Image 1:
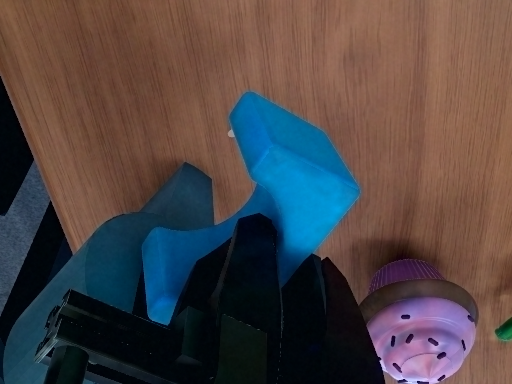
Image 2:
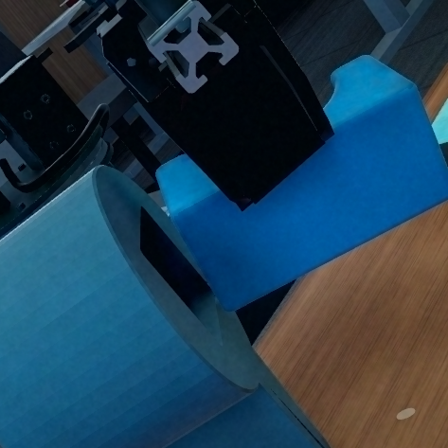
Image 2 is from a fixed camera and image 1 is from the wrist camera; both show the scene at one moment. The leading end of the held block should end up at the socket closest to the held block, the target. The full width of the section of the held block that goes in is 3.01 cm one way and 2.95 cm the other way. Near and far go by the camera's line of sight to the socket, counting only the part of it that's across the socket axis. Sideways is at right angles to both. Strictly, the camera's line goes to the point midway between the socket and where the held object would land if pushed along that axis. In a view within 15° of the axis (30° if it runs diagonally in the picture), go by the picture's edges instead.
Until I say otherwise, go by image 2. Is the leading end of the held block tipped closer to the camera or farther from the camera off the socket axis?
closer
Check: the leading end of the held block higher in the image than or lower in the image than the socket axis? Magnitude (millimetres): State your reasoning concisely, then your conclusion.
Leading end at [187, 240], socket at [180, 272]
Gap along the axis ≈ 6.1 mm
Pushed straight in, it lands at [167, 254]
Its miss has a component of 21.8 px up in the image
Scale that way ≈ 4.12 px/mm
Offset = 21.8 / 4.12 = 5.3 mm
Final answer: 5.3 mm higher
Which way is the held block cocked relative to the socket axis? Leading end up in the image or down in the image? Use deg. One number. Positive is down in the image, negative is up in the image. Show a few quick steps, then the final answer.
Leading end at [187, 240]
50 mm back along its center line: [380, 141]
If it were straight, that would be at [366, 113]
The difference has a component of 30.2 px down in the image
At about 4.41 px/mm, that's 30.2 / 4.41 = 6.8 mm
Its back end leans asin(6.8 / 50) = 8° that way, so its leading end points up in the image
Final answer: -8
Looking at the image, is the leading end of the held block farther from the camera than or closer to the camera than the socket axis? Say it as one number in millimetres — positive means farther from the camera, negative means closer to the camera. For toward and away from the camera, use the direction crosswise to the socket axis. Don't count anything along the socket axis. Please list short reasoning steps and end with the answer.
Image 2: leading end at [187, 240], socket at [180, 272]
Image 1: leading end at [186, 297], socket at [182, 299]
Let g be the gap along the axis, d the offset away from image 2's camera, and s the offset downward in image 2
s ≈ -5.3 mm
In image 2 it looks 6.1 mm out along the axis: 0.97 g + 0.22 d = 6.1
In image 1 it looks 0.2 mm across the axis (down is positive): -0.99 d - 0.16 s = 0.2
Solving: g = 6.1 mm, d = 0.7 mm
Final answer: 0.7
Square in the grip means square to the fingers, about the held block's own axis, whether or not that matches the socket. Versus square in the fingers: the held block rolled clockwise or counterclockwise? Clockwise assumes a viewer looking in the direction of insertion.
counterclockwise
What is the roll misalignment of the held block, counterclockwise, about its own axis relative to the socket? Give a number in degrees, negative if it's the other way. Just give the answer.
8
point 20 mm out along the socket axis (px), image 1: [223, 263]
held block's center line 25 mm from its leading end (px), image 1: [234, 235]
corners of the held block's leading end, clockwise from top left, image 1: [138, 247], [219, 278], [236, 350], [145, 321]
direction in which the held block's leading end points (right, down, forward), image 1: [-0.57, 0.74, 0.36]
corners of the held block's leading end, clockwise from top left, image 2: [151, 168], [203, 259], [226, 317], [169, 217]
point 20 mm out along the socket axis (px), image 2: [247, 225]
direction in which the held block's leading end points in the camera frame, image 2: [-0.87, 0.46, 0.17]
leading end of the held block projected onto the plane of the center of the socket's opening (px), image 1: [174, 308]
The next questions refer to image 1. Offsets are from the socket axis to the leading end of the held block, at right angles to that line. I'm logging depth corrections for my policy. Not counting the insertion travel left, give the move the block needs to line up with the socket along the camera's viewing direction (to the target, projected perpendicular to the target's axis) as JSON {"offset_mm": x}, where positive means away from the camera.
{"offset_mm": 5.3}
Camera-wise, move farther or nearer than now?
Farther
